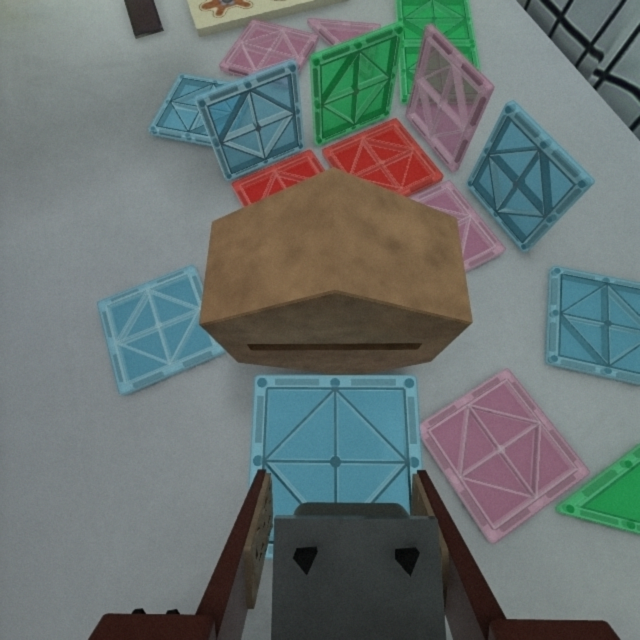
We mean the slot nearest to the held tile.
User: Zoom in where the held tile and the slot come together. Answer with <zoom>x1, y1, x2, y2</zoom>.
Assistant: <zoom>170, 210, 540, 580</zoom>
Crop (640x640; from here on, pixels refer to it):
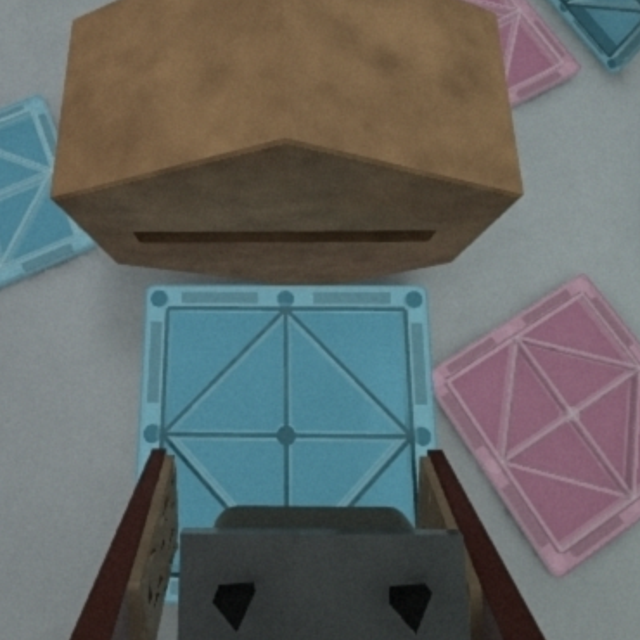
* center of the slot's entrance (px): [283, 236]
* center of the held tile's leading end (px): [285, 286]
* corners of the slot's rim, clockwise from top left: [131, 231], [437, 230], [427, 241], [140, 243]
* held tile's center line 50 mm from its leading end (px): [286, 488]
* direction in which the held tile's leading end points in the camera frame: [0.01, -0.96, 0.27]
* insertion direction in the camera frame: [0.00, -0.94, 0.35]
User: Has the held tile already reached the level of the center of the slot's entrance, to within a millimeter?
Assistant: no
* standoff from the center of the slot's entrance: 12.3 mm
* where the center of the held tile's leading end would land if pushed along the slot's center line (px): [285, 242]
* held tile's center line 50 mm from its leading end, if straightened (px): [287, 491]
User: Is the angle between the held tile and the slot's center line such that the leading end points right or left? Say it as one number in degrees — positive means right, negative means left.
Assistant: 0
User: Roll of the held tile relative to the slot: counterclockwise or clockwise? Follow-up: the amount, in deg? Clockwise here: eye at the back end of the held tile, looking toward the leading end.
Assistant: 0°
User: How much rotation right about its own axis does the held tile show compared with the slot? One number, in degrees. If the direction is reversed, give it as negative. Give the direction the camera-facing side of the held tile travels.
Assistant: 0
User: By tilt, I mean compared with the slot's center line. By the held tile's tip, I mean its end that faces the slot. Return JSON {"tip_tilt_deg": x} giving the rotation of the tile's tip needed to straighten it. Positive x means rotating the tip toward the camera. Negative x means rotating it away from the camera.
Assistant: {"tip_tilt_deg": -5}
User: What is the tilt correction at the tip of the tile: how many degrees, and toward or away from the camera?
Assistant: 5° away from the camera
